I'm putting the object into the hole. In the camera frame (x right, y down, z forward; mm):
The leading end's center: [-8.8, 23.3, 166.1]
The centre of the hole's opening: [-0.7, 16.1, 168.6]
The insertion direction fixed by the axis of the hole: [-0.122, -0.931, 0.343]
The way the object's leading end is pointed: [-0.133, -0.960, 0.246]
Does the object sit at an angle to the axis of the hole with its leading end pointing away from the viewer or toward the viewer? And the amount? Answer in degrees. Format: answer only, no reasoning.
toward, 6°
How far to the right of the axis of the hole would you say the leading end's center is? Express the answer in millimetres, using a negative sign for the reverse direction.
-9.0
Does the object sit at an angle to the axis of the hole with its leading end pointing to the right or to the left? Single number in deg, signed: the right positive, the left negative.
-1
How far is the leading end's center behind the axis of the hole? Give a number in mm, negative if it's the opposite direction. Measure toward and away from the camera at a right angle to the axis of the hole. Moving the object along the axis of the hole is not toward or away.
0.1
